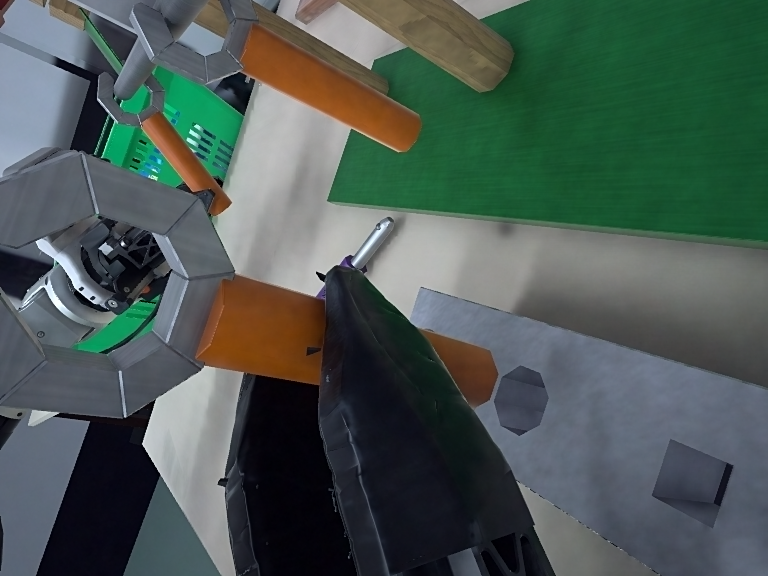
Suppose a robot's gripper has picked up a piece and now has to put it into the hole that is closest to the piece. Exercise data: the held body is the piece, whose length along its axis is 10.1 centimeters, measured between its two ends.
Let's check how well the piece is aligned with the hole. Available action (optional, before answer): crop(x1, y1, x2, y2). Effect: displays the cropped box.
crop(360, 260, 620, 520)
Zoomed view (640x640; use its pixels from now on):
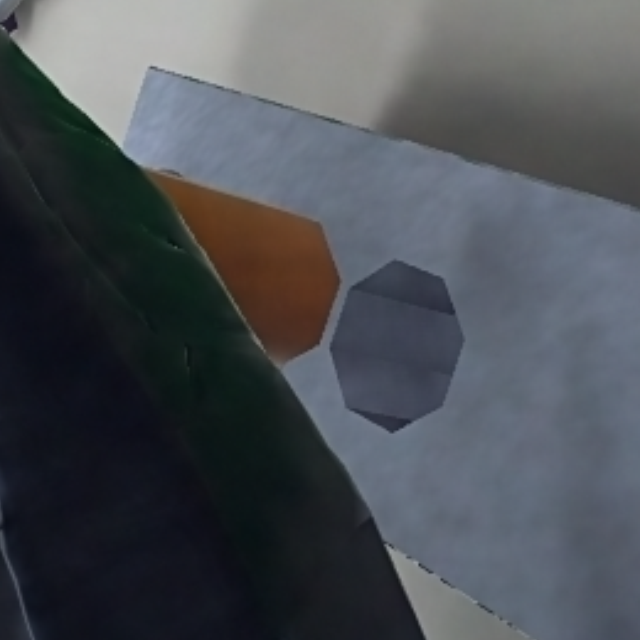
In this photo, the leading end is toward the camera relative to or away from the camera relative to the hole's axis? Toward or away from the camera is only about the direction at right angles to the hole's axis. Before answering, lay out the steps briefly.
Leading end at [273, 287], hole at [393, 344]
Gap along the axis ≈ 25.1 mm
Pushed straight in, it lands at [441, 329]
Its miss has a component of 44.2 px toward the camera
Scale that way ≈ 7.24 px/mm
Offset = 44.2 / 7.24 = 6.1 mm
Answer: toward
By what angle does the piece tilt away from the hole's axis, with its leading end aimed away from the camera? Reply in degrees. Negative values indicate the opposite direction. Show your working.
Leading end at [273, 287]
10 mm back along its center line: [206, 271]
If it were straight, that would be at [196, 267]
The difference has a component of 9.3 px toward the camera
At about 6.97 px/mm, that's 9.3 / 6.97 = 1.3 mm
Its rear end leans asin(1.3 / 10) = 7° that way, so its leading end points away from the camera
Answer: 7
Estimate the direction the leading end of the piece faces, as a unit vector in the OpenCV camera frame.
[0.73, 0.25, 0.64]
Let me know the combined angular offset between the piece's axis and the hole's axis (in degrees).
8
